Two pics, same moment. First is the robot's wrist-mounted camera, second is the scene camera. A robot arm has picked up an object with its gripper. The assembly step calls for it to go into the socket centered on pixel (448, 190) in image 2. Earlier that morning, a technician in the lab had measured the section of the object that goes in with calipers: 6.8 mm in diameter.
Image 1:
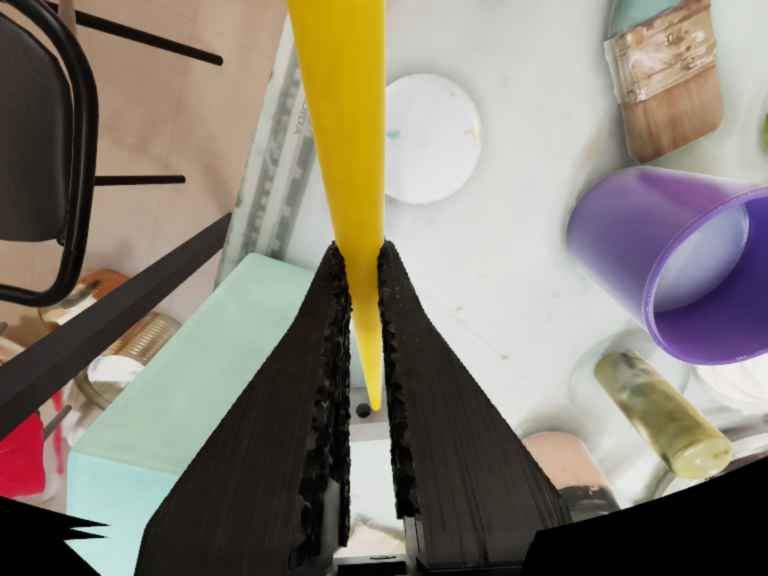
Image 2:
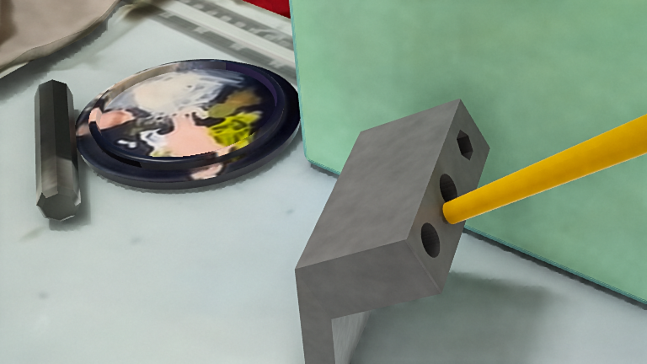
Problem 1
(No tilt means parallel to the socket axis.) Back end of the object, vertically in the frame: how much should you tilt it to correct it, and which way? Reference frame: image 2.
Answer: 6°, down

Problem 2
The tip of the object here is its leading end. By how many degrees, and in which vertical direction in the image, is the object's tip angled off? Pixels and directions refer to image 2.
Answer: 6° down

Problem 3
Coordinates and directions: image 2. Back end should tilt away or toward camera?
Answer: away

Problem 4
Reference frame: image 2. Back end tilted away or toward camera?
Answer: toward

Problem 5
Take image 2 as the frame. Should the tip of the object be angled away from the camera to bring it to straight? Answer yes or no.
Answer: no

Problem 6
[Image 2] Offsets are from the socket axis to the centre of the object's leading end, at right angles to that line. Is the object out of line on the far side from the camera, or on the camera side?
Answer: On the camera side, 5.9 mm.

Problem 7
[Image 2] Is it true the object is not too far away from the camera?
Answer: Yes

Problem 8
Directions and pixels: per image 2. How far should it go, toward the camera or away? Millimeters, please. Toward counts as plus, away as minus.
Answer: -5.9 mm

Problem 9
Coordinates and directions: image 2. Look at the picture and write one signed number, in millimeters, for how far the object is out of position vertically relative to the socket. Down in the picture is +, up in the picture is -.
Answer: +6.2 mm

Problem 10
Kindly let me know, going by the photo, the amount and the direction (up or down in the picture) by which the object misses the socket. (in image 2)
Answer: Down, 6.2 mm

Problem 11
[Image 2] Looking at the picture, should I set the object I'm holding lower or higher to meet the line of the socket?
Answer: higher
